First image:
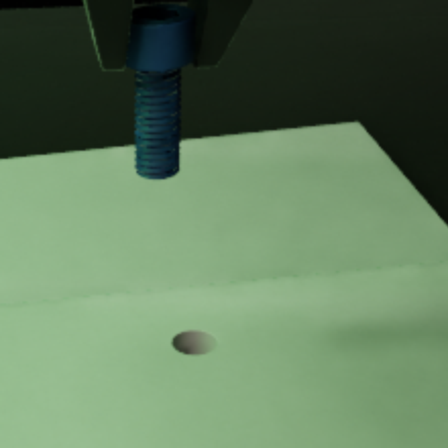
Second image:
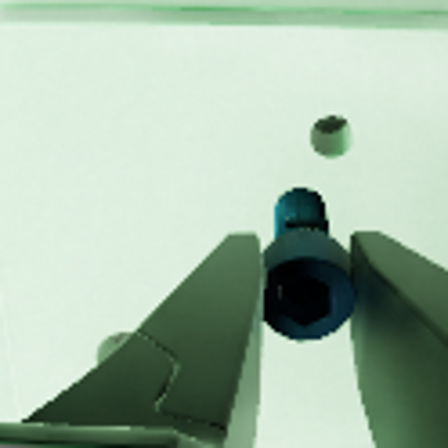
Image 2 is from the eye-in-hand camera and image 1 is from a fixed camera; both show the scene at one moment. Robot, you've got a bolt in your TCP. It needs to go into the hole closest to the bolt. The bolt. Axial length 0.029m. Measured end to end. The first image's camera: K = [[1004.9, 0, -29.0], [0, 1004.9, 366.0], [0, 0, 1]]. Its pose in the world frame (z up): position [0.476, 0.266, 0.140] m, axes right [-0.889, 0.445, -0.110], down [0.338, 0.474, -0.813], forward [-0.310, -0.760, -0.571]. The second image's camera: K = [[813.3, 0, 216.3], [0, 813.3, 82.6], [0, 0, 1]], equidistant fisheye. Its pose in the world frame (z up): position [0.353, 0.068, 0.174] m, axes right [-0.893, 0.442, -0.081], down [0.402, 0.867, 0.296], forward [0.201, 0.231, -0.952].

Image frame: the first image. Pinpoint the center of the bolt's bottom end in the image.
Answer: (157, 170)
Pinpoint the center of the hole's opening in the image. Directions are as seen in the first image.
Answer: (194, 342)
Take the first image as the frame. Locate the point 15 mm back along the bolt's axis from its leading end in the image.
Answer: (157, 92)
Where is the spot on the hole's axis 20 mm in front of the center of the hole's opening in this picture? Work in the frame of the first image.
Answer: (196, 257)
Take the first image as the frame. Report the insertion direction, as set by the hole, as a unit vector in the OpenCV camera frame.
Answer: [0.11, 0.81, 0.57]
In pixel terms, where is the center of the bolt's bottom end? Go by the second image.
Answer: (299, 209)
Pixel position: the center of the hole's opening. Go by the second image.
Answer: (332, 137)
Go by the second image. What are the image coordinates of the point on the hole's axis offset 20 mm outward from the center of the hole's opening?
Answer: (338, 177)
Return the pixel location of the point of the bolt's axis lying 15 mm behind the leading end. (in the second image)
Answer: (301, 254)
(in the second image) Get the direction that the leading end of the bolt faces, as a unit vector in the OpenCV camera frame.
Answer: [0.07, -0.28, 0.96]
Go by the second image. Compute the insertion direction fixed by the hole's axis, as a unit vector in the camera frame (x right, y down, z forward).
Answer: [0.08, -0.30, 0.95]
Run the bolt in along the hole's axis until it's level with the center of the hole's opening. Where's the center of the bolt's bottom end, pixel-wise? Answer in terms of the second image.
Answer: (297, 125)
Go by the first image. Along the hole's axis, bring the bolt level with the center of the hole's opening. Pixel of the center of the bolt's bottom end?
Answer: (157, 339)
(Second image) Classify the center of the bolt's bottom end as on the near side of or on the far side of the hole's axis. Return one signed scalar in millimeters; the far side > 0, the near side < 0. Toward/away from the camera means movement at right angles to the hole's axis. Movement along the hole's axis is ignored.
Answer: -3.2
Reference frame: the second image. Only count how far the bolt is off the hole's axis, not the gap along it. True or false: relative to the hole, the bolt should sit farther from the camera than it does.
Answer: True
